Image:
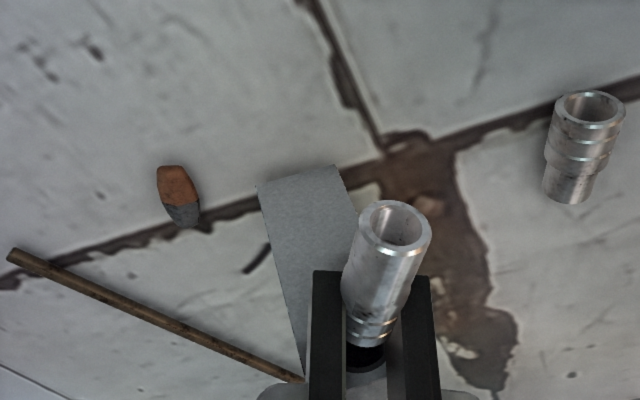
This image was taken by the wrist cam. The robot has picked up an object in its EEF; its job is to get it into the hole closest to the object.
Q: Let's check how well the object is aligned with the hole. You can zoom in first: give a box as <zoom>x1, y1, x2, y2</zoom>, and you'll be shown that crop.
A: <zoom>200, 160, 430, 390</zoom>
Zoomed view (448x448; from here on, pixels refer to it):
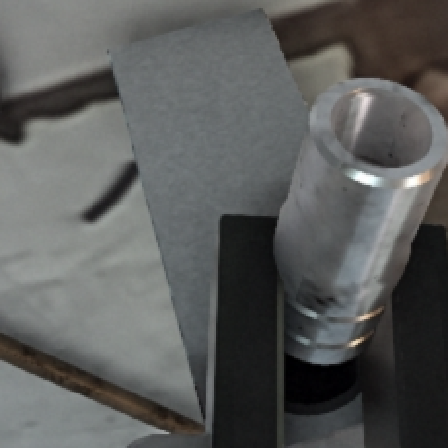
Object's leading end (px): [317, 310]
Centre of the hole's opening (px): [307, 348]
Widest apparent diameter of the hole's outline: 116 px
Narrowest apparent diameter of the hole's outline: 107 px
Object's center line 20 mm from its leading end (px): [346, 227]
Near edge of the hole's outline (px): [313, 404]
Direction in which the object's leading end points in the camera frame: [-0.11, 0.68, 0.72]
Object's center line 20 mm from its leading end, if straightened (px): [308, 226]
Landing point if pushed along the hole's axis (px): [321, 357]
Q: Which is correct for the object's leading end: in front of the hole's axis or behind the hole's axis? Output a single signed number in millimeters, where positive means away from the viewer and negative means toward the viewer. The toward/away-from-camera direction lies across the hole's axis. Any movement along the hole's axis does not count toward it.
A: -1.6
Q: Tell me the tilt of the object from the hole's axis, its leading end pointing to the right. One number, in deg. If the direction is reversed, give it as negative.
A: -13
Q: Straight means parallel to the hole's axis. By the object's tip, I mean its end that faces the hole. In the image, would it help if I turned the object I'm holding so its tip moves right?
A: Yes
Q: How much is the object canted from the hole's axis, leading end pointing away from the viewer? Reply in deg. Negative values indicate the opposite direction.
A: 1
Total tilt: 13°
